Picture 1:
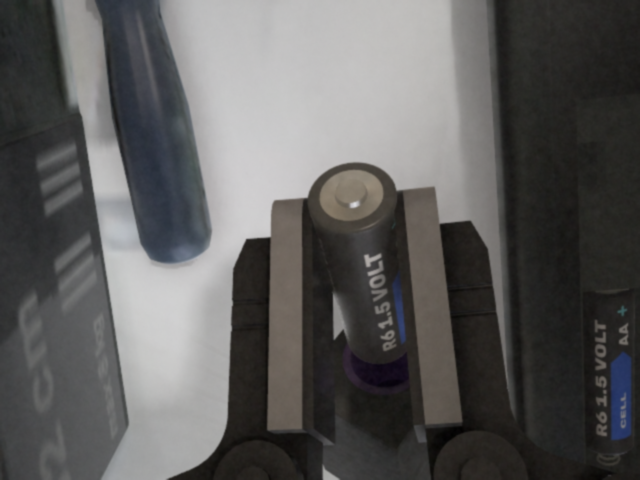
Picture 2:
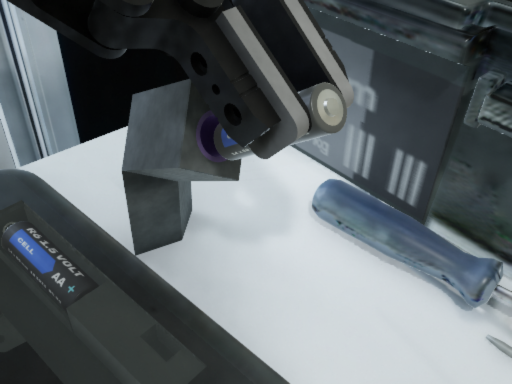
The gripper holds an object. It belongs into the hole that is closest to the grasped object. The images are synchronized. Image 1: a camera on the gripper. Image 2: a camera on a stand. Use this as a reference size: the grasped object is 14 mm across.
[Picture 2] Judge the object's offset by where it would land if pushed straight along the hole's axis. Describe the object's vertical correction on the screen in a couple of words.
Move it up
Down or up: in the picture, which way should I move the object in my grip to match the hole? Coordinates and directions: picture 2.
up
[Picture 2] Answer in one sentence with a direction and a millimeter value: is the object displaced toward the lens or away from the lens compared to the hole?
It is displaced 1.3 mm away from the lens.
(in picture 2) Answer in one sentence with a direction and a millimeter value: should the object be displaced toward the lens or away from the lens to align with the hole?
It should be displaced 1.3 mm toward the lens.
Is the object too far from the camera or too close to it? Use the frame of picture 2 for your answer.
Too far from the camera, by 1.3 mm.
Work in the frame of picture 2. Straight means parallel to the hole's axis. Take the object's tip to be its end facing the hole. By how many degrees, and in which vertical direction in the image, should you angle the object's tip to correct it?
7.2° up
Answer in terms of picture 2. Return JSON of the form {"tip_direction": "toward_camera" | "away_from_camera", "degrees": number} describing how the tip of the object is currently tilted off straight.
{"tip_direction": "away_from_camera", "degrees": 3.1}
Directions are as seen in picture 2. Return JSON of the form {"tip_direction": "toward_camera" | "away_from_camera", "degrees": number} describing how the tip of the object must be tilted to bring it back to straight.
{"tip_direction": "toward_camera", "degrees": 3.1}
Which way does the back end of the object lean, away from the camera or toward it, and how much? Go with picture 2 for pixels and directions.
Toward the camera, 3.1 degrees.
